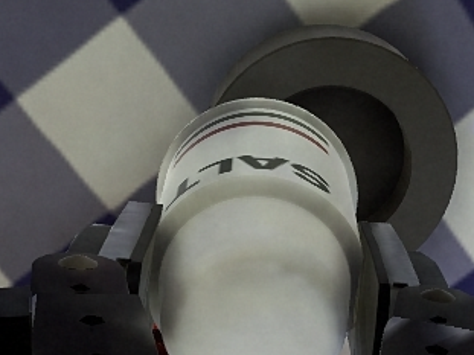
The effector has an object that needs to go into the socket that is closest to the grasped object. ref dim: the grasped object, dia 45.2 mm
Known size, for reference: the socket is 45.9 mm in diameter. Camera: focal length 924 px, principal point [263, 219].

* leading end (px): [257, 194]
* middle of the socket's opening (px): [329, 167]
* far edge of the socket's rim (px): [344, 243]
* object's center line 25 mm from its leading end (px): [256, 231]
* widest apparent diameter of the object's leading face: 199 px
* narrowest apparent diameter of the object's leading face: 188 px
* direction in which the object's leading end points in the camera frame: [0.00, -0.32, 0.95]
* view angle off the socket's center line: 16.6 deg
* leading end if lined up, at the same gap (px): [347, 221]
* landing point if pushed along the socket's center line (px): [254, 145]

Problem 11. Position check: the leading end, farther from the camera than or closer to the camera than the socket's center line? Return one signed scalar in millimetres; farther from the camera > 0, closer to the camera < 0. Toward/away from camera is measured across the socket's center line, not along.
-10.7

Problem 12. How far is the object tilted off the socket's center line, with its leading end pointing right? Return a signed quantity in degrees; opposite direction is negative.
1.4

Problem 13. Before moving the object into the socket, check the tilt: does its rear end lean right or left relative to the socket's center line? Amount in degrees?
1.4 deg left

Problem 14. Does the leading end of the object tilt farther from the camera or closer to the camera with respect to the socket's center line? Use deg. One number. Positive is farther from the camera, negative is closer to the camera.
0.3

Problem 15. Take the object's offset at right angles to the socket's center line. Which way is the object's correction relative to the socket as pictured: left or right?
Right

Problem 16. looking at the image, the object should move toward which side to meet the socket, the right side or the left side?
the right side
